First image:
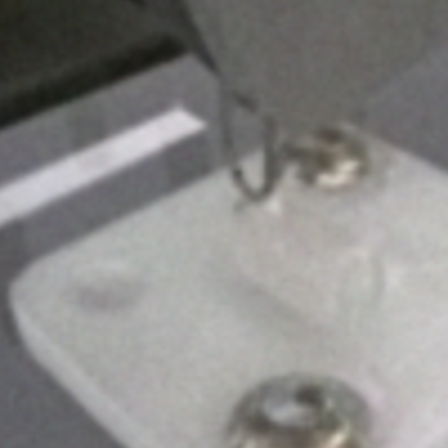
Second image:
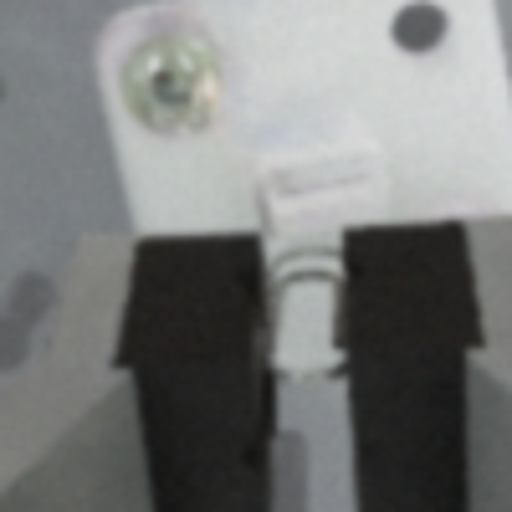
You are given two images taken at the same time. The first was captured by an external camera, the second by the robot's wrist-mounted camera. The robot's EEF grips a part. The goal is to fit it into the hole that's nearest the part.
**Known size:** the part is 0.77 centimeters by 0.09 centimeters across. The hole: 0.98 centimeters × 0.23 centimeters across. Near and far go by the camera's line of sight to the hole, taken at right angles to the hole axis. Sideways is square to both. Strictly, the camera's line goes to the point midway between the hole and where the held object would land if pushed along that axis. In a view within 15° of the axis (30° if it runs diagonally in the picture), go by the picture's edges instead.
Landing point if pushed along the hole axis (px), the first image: (253, 232)
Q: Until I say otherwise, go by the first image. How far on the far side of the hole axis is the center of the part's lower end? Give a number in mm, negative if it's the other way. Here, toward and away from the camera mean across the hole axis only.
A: -1.2
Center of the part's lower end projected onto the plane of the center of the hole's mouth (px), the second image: (314, 240)
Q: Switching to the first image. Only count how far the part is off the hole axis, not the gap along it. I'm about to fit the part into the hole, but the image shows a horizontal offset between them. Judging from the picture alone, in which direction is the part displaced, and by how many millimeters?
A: Left, 4.3 mm.
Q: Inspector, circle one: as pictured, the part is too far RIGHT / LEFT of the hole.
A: Left
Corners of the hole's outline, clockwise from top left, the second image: (269, 194), (368, 174), (373, 196), (274, 217)
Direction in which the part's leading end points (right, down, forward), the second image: [0.02, -0.06, 1.00]
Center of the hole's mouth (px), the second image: (321, 195)
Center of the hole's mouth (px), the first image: (307, 219)
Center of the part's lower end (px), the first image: (249, 199)
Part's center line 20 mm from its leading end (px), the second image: (307, 315)
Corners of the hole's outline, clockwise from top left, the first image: (257, 201), (279, 190), (359, 237), (338, 250)
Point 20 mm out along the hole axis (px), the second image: (319, 268)
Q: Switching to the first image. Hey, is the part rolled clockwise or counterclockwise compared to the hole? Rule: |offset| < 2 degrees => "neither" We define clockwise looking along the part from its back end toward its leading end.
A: Clockwise
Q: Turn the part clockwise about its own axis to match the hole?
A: No
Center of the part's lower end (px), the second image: (313, 250)
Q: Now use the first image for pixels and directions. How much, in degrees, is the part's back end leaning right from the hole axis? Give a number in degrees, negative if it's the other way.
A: 4.0
